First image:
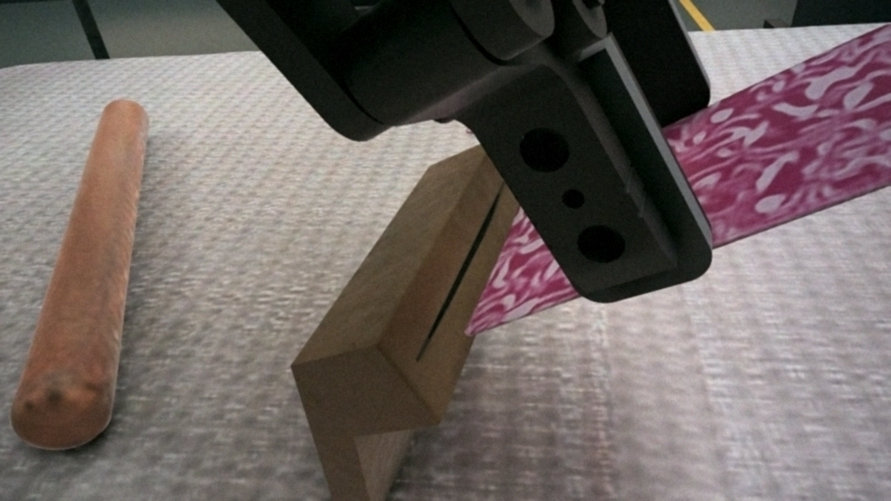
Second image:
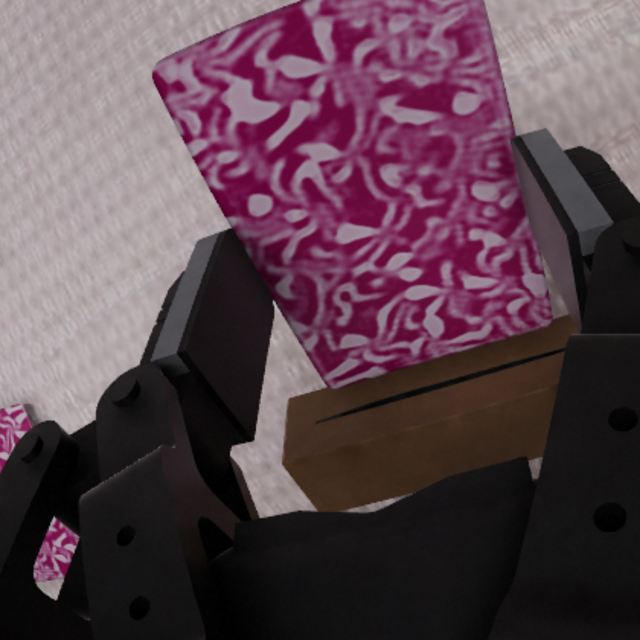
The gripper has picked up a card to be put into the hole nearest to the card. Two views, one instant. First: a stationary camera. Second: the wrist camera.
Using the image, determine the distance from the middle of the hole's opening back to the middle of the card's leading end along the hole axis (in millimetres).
6.3
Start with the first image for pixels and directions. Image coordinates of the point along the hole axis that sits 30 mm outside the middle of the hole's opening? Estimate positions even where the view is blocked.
[583, 221]
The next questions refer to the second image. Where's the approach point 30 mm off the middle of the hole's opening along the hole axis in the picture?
[412, 285]
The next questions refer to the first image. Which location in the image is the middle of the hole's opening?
[470, 257]
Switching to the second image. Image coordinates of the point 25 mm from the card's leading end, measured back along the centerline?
[409, 282]
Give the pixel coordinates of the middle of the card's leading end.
[440, 358]
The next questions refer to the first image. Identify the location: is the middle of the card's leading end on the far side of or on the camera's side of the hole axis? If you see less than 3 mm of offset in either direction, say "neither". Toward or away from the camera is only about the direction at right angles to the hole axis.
neither
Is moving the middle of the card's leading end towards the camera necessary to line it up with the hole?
yes
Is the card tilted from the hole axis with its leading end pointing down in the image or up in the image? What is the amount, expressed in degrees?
5 degrees down
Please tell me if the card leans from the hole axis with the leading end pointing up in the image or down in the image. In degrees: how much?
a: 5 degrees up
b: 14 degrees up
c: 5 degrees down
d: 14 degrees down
c
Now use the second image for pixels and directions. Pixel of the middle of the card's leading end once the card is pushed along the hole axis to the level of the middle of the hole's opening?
[447, 376]
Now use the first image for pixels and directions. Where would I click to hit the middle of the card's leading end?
[497, 257]
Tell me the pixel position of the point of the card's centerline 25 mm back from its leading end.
[589, 218]
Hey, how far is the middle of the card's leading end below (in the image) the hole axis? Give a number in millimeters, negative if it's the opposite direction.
+1.9
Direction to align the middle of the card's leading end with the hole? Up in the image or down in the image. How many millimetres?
1.9 mm up
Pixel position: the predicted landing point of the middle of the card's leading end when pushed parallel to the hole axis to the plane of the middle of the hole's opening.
[475, 264]
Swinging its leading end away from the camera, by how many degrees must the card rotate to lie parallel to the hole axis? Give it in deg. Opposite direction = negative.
-3
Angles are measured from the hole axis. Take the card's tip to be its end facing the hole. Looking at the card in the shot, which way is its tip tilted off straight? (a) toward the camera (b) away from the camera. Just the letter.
b
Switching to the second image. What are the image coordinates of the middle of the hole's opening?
[450, 382]
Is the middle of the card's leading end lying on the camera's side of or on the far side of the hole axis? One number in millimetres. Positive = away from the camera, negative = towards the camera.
+2.4
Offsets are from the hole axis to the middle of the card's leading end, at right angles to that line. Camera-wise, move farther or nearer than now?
Nearer
